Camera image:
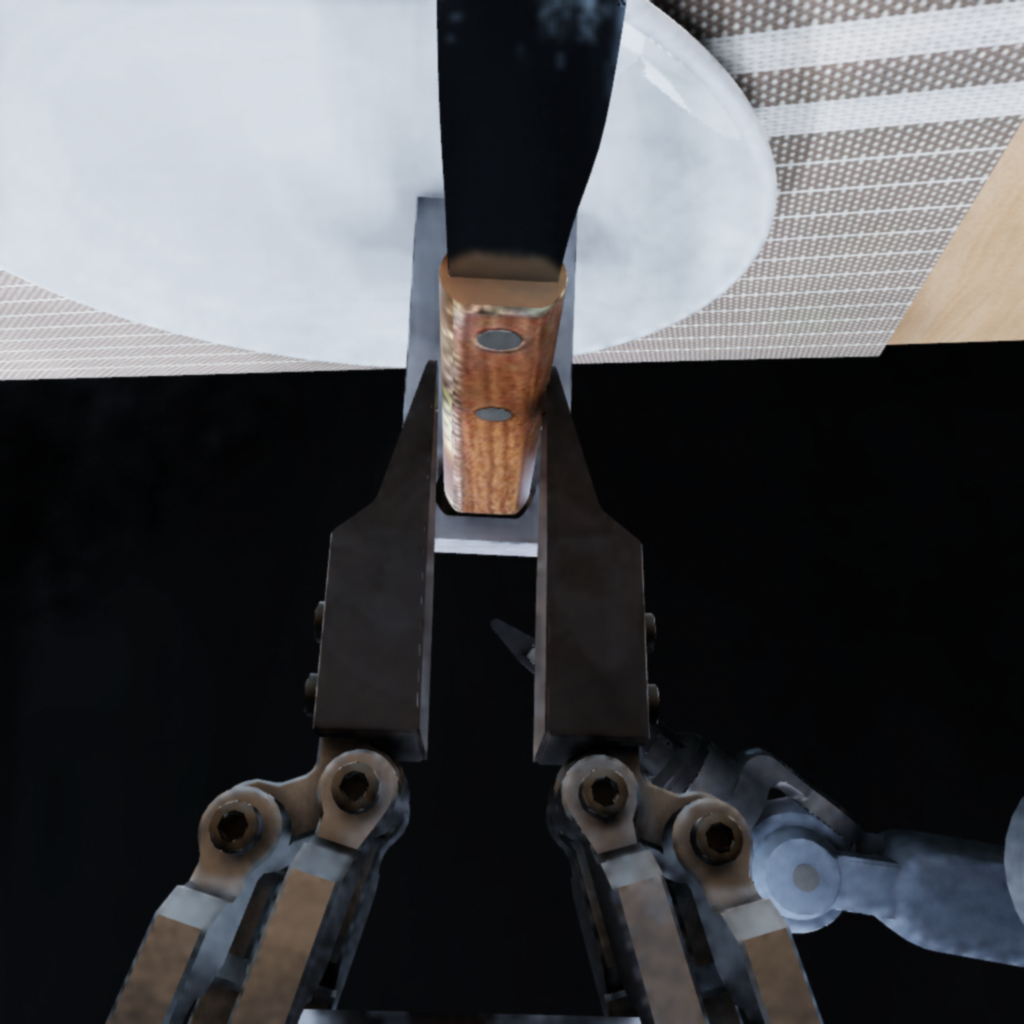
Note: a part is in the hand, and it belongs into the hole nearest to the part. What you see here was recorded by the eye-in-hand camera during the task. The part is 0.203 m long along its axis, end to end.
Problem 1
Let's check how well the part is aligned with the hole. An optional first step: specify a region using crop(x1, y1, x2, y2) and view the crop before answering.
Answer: crop(360, 400, 590, 630)
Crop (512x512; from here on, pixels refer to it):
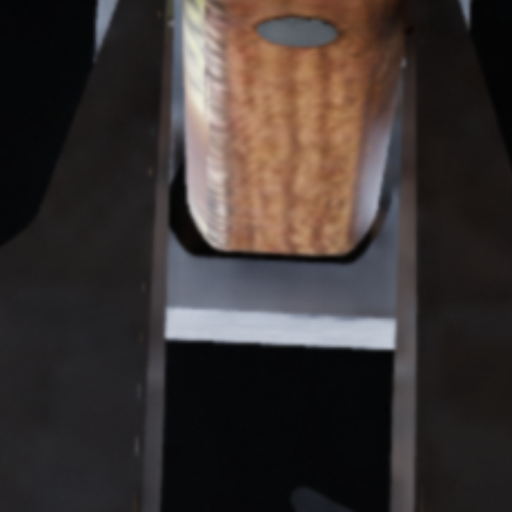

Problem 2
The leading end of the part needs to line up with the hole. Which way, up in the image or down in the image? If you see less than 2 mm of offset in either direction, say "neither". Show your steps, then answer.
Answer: Leading end at x=282, y=200, hole at x=275, y=178
Gap along the axis ≈ 2.1 mm
Pushed straight in, it lands at x=281, y=204
Its miss has a component of 25.4 px down in the image
Scale that way ≈ 9.41 px/mm
Offset = 25.4 / 9.41 = 2.7 mm
Answer: Up

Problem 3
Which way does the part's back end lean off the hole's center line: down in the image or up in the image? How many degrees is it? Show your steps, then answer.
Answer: Leading end at x=282, y=200
50 mm back along its center line: x=296, y=28
If it were straight, that would be at x=305, y=100
The difference has a component of 72.0 px up in the image
At about 12.55 px/mm, that's 72.0 / 12.55 = 5.7 mm
Its back end leans asin(5.7 / 50) = 7° that way, so its leading end points down in the image
Answer: 7° up
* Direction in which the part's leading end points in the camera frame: [-0.05, 0.24, 0.97]
